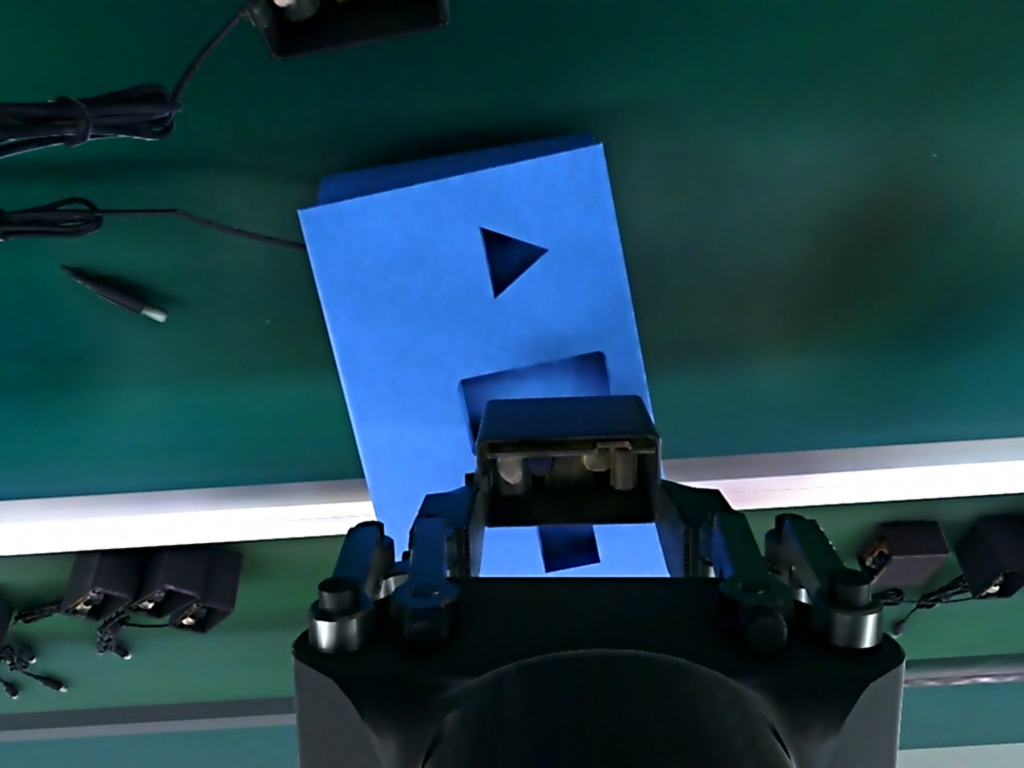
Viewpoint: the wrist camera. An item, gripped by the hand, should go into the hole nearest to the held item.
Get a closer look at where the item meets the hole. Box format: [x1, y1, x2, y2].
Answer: [430, 220, 750, 540]
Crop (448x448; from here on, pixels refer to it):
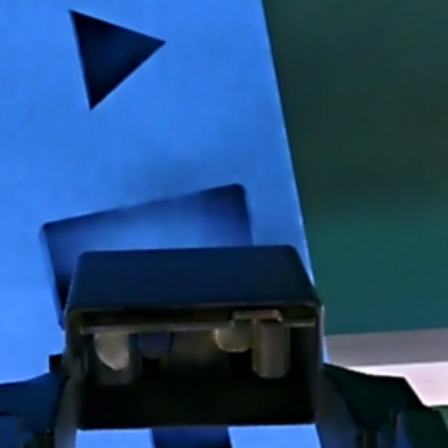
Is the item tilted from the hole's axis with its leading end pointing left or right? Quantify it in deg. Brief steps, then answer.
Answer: Leading end at (188, 302)
30 mm back along its center line: (192, 348)
If it were straight, that would be at (195, 339)
The difference has a component of 2.4 px left
At about 5.0 px/mm, that's 2.4 / 5.0 = 0.5 mm
Its rear end leans asin(0.5 / 30) = 1° that way, so its leading end points right
Answer: right, 1°
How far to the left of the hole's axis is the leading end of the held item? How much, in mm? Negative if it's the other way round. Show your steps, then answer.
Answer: Leading end at (188, 302), hole at (151, 258)
Gap along the axis ≈ 18.4 mm
Pushed straight in, it lands at (184, 283)
Its miss has a component of 32.9 px right
Scale that way ≈ 4.15 px/mm
Offset = 32.9 / 4.15 = 7.9 mm
Answer: -7.9
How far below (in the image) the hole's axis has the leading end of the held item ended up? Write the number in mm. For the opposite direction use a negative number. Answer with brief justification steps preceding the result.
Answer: Leading end at (188, 302), hole at (151, 258)
Gap along the axis ≈ 18.4 mm
Pushed straight in, it lands at (184, 283)
Its miss has a component of 24.2 px toward the bottom of the picture
Scale that way ≈ 4.05 px/mm
Offset = 24.2 / 4.05 = 6.0 mm
Answer: 6.0
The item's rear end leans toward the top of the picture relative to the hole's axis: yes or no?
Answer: no
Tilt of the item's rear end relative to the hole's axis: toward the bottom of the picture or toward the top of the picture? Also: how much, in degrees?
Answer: down, 4°
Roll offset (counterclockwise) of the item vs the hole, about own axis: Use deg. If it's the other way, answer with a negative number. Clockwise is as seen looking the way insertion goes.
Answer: -10
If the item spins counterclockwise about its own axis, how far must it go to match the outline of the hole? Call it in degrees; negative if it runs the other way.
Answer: 10
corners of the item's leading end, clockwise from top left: (75, 249), (298, 242), (298, 353), (81, 359)
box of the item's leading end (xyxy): [75, 242, 298, 359]
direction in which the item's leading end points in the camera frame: [0.03, -0.25, 0.97]
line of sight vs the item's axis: 18°
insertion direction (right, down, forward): [0.02, -0.19, 0.98]
